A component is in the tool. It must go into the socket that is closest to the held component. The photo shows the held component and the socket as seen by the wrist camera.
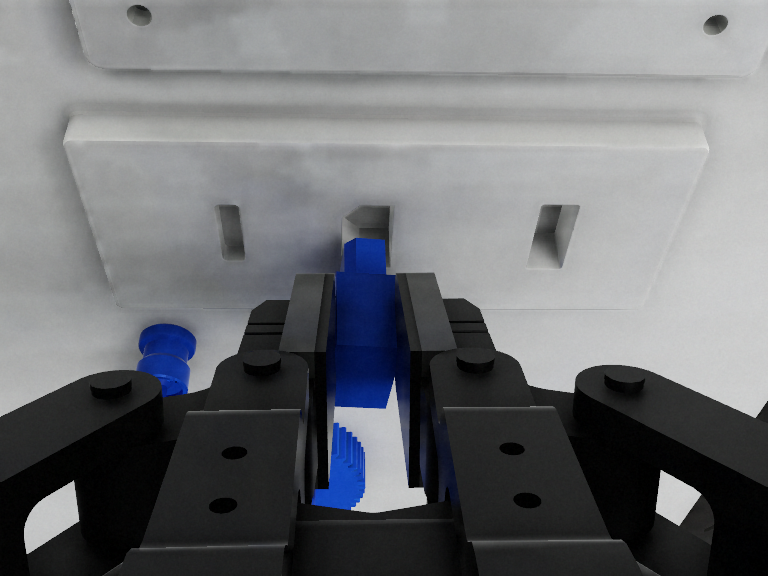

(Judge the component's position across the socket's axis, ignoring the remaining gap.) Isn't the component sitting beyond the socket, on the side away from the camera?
Yes
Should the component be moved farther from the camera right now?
No
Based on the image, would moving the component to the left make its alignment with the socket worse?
Yes
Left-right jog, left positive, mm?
-1.5 mm
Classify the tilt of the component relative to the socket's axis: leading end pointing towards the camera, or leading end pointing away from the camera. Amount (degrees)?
0 degrees
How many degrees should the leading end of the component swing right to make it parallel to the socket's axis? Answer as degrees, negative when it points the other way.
1
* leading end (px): (360, 265)
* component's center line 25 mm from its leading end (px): (362, 370)
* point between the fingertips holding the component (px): (365, 339)
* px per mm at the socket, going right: 5.0
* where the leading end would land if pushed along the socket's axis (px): (360, 250)
